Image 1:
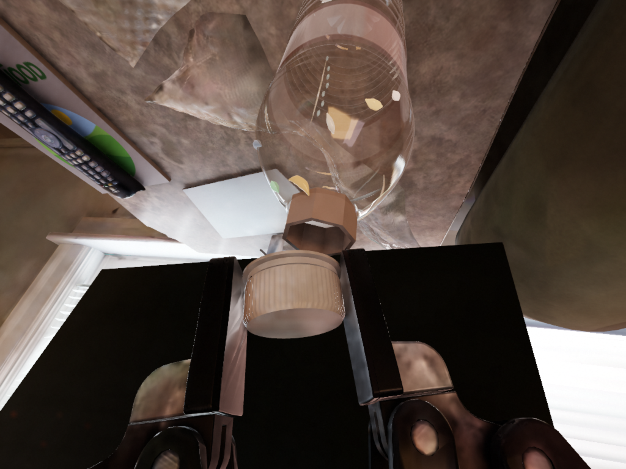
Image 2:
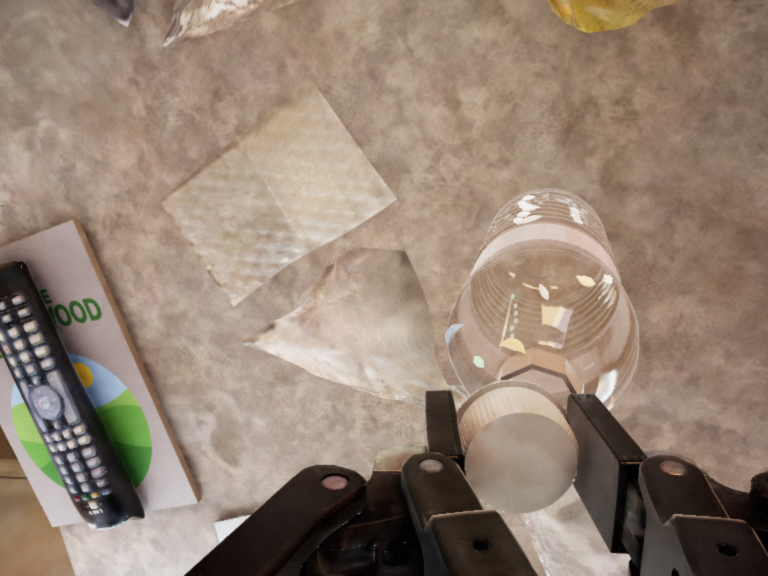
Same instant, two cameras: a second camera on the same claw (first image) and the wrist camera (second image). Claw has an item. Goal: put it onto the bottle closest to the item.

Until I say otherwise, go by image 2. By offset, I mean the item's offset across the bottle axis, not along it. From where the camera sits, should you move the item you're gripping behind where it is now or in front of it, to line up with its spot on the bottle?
In front

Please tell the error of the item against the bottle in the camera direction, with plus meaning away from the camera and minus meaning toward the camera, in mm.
+2.9 mm

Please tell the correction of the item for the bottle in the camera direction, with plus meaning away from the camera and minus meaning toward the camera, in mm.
-2.9 mm

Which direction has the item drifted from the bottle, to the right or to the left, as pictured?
It has drifted to the left.

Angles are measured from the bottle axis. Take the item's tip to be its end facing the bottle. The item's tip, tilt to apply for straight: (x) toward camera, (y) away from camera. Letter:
x

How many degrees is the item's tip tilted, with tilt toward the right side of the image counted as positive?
-13°

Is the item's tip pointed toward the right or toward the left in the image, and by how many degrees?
Toward the left, 13°

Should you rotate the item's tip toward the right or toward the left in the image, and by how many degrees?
Toward the right, 13°
